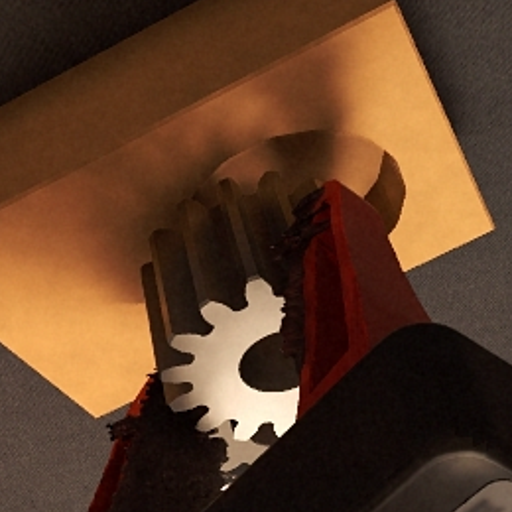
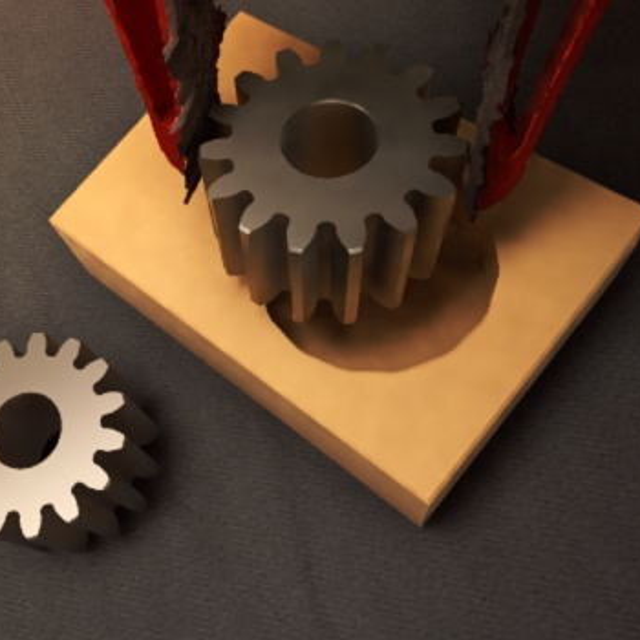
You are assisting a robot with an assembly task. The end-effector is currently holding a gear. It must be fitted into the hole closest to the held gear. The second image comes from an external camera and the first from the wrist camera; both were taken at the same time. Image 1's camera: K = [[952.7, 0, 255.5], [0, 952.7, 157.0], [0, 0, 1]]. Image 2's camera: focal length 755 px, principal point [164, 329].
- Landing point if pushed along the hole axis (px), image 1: [247, 242]
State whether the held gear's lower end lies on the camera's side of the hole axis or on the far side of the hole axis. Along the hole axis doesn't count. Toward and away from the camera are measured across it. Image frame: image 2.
Far side
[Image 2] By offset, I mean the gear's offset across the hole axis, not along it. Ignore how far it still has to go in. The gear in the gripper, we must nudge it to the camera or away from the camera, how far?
To the camera, 7 mm.
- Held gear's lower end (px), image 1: [252, 258]
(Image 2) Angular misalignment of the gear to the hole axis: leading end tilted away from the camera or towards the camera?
Towards
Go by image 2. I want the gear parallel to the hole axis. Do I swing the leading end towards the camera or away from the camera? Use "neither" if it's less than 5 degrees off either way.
neither
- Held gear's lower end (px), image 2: [326, 224]
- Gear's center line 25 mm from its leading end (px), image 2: [329, 140]
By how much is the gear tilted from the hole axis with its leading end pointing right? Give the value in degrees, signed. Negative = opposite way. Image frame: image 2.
-4
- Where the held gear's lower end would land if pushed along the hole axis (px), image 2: [328, 235]
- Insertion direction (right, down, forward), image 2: [0.25, 0.37, 0.89]
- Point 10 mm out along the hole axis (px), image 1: [309, 256]
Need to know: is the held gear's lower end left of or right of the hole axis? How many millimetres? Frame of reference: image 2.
Left, 8 mm
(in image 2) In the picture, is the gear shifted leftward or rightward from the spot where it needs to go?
It's shifted leftward.
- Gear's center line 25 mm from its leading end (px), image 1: [283, 359]
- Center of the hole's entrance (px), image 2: [373, 263]
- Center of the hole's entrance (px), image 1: [296, 218]
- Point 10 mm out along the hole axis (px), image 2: [373, 237]
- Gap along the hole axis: 4 mm
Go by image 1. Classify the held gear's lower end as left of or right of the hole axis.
Left
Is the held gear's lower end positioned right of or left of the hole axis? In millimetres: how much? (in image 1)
Left, 10 mm
